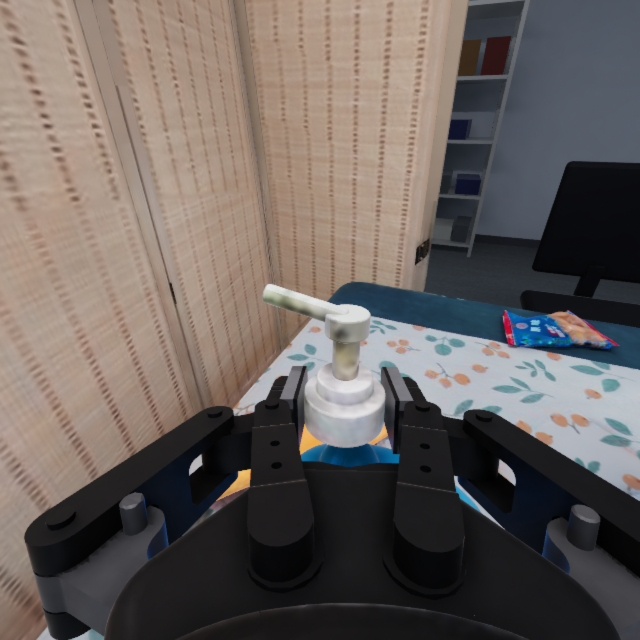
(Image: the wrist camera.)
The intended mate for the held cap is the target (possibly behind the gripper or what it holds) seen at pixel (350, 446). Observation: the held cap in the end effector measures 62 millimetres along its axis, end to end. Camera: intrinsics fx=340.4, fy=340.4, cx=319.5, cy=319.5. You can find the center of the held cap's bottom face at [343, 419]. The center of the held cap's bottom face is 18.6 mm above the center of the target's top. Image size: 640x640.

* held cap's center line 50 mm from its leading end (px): [347, 319]
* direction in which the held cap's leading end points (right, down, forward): [-0.01, 0.91, 0.41]
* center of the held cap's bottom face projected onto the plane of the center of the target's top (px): [342, 446]

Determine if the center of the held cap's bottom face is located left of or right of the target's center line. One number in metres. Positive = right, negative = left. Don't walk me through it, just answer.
-0.0039

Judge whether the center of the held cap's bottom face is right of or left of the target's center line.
left

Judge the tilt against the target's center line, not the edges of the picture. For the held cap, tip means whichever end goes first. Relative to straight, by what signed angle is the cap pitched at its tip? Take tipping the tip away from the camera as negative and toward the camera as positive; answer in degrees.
+7°

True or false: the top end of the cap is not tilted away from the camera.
False
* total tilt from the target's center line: 7 deg
